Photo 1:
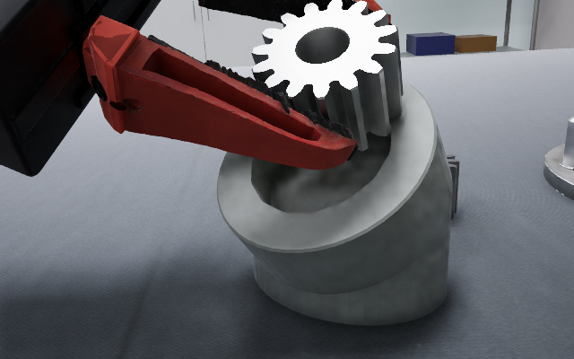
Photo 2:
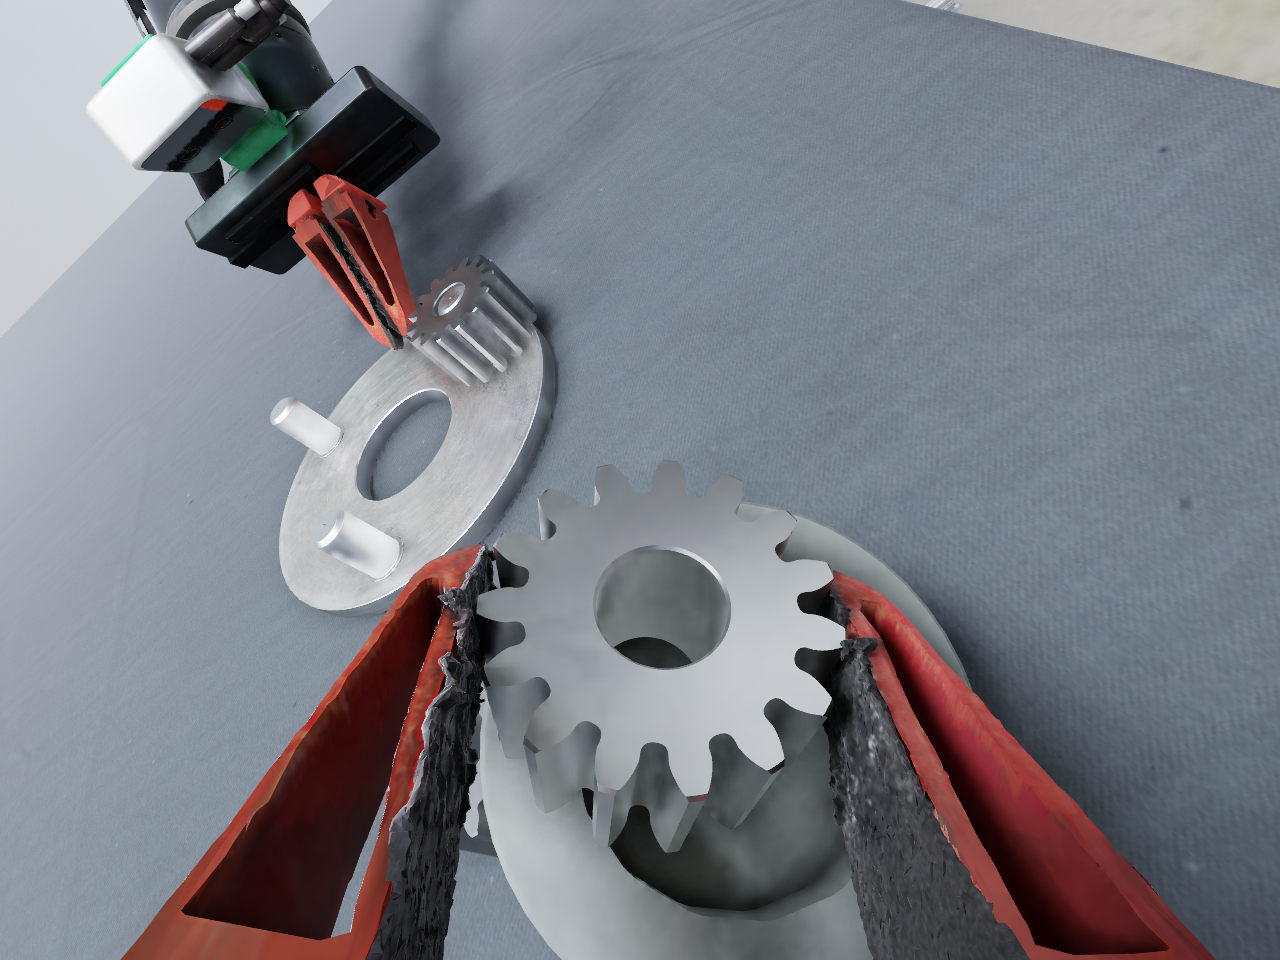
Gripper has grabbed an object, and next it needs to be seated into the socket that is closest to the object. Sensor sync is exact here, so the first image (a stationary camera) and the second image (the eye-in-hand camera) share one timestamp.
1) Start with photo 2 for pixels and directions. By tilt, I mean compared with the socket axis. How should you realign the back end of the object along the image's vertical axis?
Tilt it down
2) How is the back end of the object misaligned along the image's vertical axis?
Tilted up
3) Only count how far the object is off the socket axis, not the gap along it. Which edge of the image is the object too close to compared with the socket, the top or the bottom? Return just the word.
top
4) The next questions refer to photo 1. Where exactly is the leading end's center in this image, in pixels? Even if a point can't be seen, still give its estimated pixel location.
(336, 106)
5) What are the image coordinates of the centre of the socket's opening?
(317, 150)
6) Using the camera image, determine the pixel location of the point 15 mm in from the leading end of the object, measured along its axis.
(328, 71)
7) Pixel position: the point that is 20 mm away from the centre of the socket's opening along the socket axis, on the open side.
(293, 106)
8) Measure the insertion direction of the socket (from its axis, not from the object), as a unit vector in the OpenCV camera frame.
[0.40, 0.61, 0.69]
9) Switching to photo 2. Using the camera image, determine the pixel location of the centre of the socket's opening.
(736, 730)
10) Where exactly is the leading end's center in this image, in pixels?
(646, 687)
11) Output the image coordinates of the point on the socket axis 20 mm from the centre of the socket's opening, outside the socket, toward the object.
(764, 708)
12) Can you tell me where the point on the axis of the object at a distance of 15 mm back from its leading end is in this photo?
(655, 642)
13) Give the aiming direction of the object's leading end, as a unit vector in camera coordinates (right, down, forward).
[-0.06, 0.60, 0.80]
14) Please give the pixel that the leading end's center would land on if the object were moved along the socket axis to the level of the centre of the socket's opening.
(644, 694)
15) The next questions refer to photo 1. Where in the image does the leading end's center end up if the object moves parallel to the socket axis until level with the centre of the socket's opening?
(341, 118)
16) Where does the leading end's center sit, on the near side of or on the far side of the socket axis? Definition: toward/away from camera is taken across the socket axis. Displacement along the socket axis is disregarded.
Far side
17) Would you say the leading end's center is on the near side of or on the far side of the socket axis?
Far side
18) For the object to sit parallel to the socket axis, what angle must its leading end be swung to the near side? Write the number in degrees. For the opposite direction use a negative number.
7
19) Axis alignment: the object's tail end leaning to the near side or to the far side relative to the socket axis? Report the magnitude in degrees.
Near side, 7 degrees
